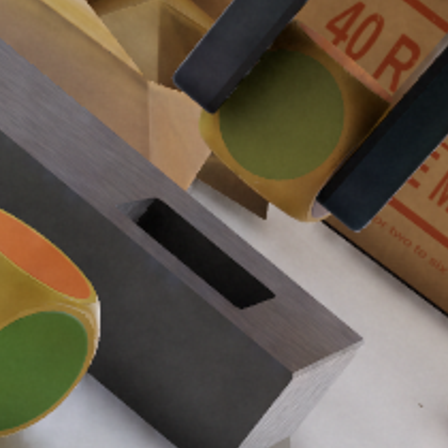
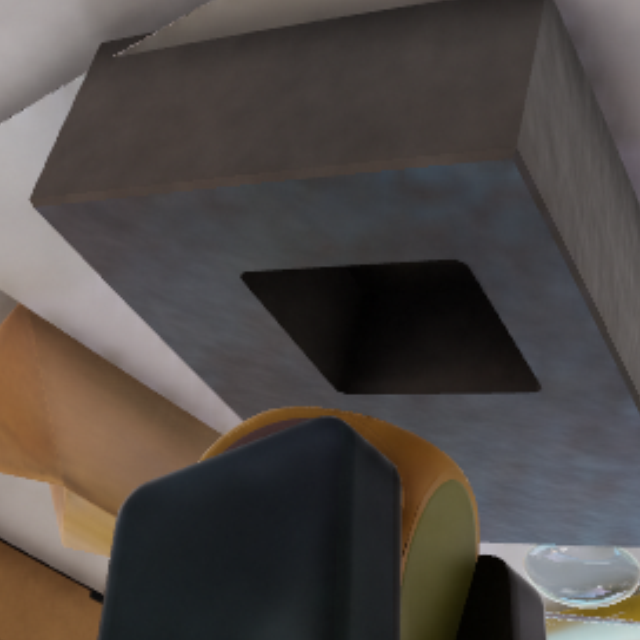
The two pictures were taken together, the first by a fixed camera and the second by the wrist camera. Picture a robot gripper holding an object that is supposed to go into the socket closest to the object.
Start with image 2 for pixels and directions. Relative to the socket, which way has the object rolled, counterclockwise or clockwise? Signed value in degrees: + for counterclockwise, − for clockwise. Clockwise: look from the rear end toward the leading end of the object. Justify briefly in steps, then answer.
Across its leading end, its midline runs from (260, 447) to (471, 475)
Matched to the socket, that would run from (265, 453) to (468, 469)
So it's rolled about 6° clockwise
Answer: -6

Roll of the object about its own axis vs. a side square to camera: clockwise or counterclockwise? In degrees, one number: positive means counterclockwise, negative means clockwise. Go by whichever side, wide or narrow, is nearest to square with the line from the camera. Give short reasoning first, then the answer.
Across its leading end, its midline runs from (260, 447) to (471, 475)
Square to the camera, that would run from (252, 424) to (472, 496)
So it's rolled about 26° counterclockwise
Answer: 26

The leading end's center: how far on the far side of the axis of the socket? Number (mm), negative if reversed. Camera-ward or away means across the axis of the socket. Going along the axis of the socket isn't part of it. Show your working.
Image 2: leading end at (362, 461), socket at (394, 334)
Image 1: leading end at (254, 178), socket at (197, 251)
Let g be the gap along the axis, d the offset away from image 2's camera, and s the offset to the right in image 2
s ≈ -0.1 mm
In image 2 it looks 10.8 mm out along the axis: 0.88 g + 0.48 d = 10.8
In image 1 it looks 0.0 mm across the axis (right is positive): -0.77 d - 0.64 s = 0.0
Solving: g = 12.2 mm, d = 0.1 mm
Answer: 0.1

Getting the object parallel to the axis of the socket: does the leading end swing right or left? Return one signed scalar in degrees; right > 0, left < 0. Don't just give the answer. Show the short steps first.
Leading end at (362, 461)
10 mm back along its center line: (326, 571)
If it were straight, that would be at (333, 573)
The difference has a component of 7.8 px left
At about 12.61 px/mm, that's 7.8 / 12.61 = 0.6 mm
Its rear end leans asin(0.6 / 10) = 3° that way, so its leading end points right
Answer: -3
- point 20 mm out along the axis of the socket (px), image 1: (290, 131)
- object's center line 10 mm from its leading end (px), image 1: (303, 119)
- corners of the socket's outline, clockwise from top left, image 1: (112, 205), (157, 196), (278, 296), (239, 310)
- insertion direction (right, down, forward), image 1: [-0.61, 0.77, 0.20]
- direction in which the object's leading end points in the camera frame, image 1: [-0.64, 0.75, 0.15]
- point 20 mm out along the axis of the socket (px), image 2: (341, 547)
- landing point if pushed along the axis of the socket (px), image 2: (393, 334)
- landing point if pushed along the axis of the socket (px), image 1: (197, 251)

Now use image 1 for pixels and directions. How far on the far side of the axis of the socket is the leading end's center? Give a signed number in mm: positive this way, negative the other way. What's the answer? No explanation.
0.1
